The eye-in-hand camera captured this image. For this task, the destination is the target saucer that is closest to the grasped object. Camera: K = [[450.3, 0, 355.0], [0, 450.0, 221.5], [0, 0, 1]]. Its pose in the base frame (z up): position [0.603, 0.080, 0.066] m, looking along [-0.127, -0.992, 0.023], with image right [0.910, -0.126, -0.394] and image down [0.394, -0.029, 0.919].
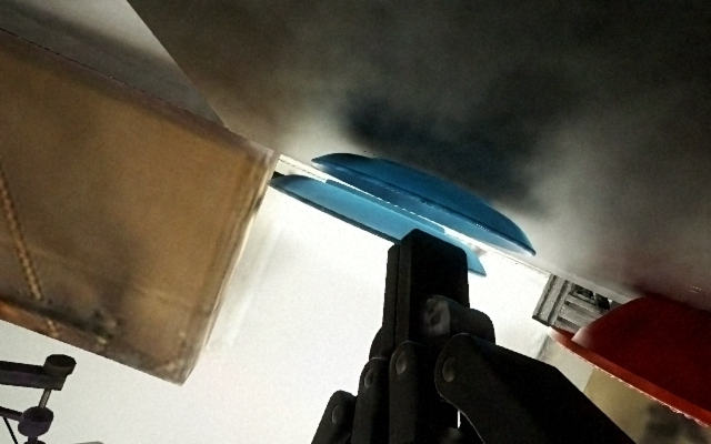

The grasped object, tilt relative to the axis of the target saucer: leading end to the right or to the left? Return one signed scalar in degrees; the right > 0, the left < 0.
0

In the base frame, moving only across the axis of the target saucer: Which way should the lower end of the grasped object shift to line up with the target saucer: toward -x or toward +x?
+x

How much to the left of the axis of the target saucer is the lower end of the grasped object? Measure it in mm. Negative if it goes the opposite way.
13.5

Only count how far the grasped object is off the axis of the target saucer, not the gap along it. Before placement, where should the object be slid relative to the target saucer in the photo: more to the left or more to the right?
It should be slid more to the right.

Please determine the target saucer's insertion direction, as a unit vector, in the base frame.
[0.00, 0.00, -1.00]

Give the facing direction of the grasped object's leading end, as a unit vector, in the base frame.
[0.00, 0.00, -1.00]

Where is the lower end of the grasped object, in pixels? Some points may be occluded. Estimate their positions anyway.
[385, 204]

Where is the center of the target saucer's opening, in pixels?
[418, 209]

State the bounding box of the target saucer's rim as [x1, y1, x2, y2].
[316, 164, 527, 254]

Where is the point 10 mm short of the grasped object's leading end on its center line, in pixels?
[376, 225]

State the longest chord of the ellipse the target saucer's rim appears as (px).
229 px

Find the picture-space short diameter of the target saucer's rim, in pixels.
14 px

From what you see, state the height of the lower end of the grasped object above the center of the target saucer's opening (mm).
3.4 mm

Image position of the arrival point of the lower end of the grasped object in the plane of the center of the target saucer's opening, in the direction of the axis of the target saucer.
[389, 196]
